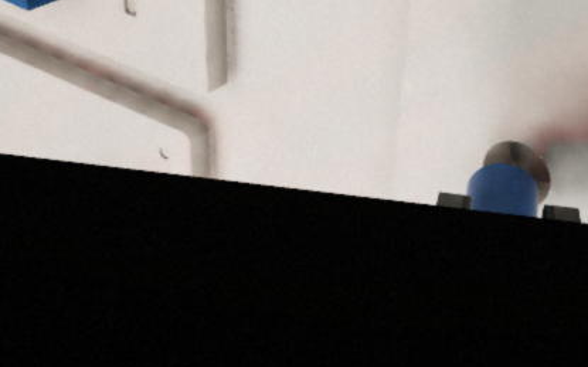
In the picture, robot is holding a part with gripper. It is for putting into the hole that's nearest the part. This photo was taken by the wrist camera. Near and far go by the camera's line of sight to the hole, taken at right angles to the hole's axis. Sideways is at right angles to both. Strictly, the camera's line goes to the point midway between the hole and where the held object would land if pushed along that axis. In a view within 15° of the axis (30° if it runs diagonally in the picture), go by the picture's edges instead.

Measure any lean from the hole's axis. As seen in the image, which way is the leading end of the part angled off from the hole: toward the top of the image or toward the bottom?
top
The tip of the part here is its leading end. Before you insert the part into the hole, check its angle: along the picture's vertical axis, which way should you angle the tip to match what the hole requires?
Down
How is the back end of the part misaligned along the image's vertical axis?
Tilted down
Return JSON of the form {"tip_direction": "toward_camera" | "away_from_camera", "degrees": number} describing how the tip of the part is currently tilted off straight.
{"tip_direction": "away_from_camera", "degrees": 6}
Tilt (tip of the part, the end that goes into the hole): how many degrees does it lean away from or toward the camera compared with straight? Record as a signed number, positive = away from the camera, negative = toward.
6°
